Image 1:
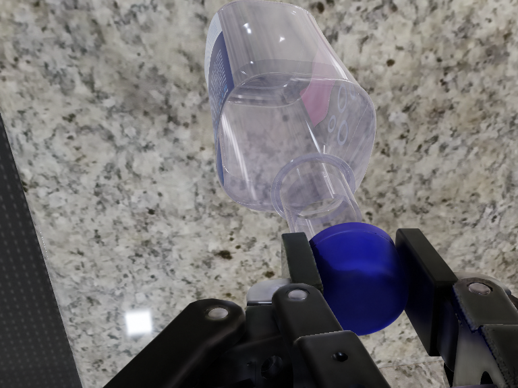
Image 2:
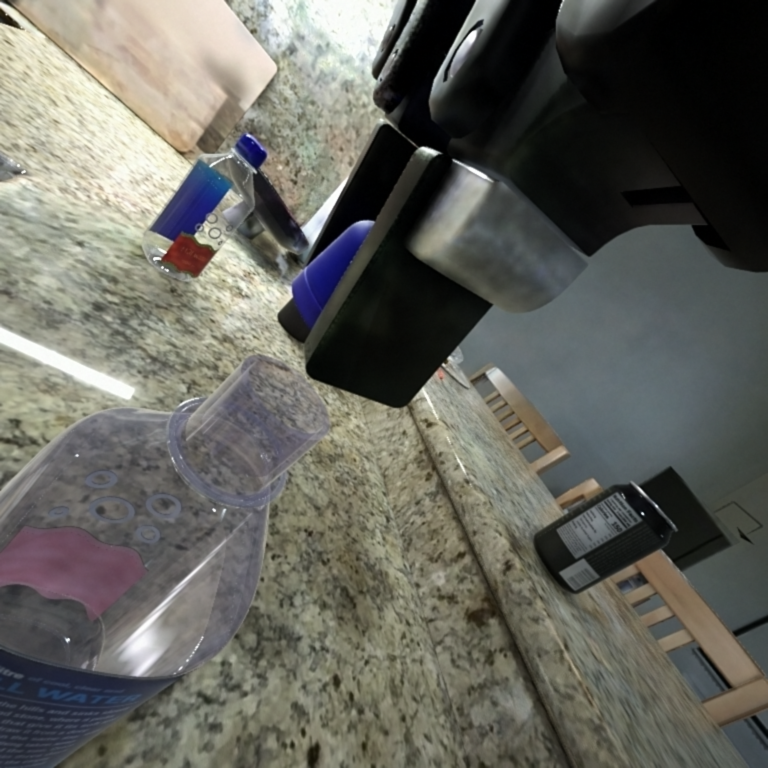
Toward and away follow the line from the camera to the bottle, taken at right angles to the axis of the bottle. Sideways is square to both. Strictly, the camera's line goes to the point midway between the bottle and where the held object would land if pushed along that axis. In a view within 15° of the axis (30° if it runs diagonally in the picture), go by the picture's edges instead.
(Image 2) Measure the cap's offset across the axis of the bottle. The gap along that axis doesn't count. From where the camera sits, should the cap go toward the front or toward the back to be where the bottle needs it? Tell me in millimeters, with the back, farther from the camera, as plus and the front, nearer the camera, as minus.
-1.9 mm
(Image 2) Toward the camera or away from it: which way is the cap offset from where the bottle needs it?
Away
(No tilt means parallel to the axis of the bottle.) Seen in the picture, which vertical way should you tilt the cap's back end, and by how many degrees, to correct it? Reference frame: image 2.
Up, 3°
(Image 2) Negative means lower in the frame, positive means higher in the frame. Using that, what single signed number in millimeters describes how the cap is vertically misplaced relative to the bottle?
+1.4 mm
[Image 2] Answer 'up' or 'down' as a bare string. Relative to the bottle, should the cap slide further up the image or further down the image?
down
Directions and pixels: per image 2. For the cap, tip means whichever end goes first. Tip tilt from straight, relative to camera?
3° away from the camera.
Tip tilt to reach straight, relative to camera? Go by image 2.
3° toward the camera.
